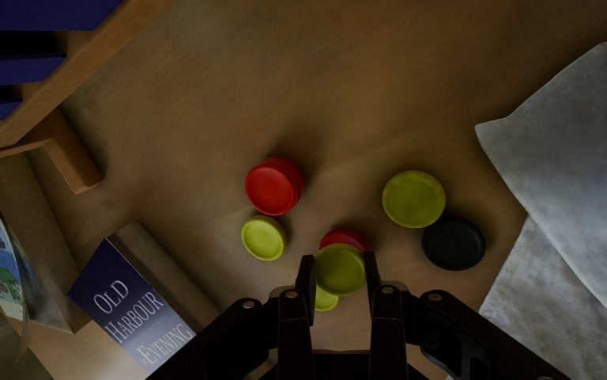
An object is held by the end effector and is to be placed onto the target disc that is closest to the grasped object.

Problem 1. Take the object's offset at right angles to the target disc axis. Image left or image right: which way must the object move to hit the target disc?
Image left

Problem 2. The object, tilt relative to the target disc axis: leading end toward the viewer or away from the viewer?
away

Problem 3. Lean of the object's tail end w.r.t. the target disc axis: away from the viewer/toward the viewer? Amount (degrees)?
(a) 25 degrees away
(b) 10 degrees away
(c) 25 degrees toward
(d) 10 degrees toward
d

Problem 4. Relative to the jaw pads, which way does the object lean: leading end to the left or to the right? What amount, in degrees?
0 degrees

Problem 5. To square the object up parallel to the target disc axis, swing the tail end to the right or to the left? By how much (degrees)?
13 degrees left

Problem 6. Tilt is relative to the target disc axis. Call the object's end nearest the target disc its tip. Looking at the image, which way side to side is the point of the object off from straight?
Left

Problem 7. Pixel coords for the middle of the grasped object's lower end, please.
x=339, y=267

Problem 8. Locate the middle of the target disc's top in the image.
x=343, y=255

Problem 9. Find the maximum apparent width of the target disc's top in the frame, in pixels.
53

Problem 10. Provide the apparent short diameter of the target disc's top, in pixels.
42

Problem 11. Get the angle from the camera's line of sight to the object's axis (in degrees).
31

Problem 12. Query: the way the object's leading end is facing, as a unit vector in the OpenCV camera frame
[0.08, -0.32, 0.94]

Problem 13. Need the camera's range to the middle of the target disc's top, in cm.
21.7 cm

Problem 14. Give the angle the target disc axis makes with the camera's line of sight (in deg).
36

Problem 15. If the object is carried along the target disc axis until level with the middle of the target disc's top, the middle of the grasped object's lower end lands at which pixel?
x=345, y=255
